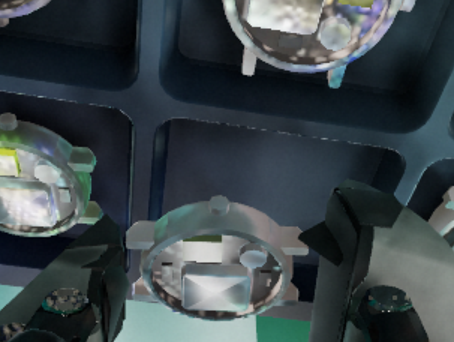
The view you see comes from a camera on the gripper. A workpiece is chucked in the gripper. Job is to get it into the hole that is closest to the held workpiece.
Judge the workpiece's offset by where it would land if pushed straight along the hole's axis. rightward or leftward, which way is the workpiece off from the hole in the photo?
leftward

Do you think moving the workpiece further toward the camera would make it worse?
Yes

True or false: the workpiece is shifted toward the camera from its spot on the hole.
True
